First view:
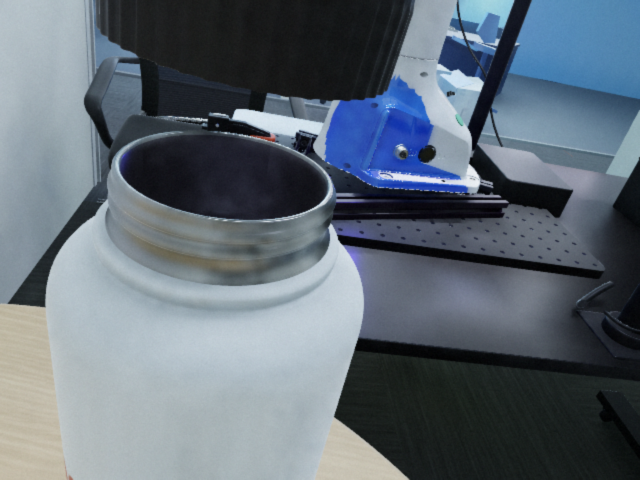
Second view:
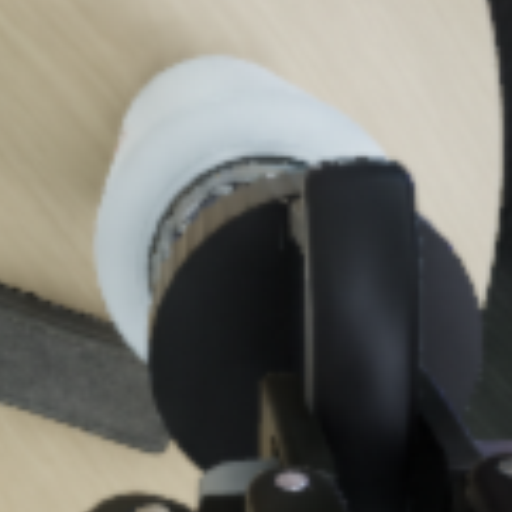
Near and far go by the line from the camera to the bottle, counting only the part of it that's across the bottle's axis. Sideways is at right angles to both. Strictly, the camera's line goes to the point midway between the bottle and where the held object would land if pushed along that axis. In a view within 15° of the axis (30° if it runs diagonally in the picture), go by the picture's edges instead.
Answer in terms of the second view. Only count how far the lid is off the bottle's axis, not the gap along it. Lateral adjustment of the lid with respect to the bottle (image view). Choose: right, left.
Left
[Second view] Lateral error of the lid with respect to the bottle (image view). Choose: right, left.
Right
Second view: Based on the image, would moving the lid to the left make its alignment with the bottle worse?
No
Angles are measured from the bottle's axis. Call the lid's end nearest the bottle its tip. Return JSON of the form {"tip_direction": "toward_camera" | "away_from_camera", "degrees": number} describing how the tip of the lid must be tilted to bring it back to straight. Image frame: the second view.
{"tip_direction": "away_from_camera", "degrees": 3}
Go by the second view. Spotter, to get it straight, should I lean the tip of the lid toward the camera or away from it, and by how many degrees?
Away from the camera, 3°
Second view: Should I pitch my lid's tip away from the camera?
Yes.
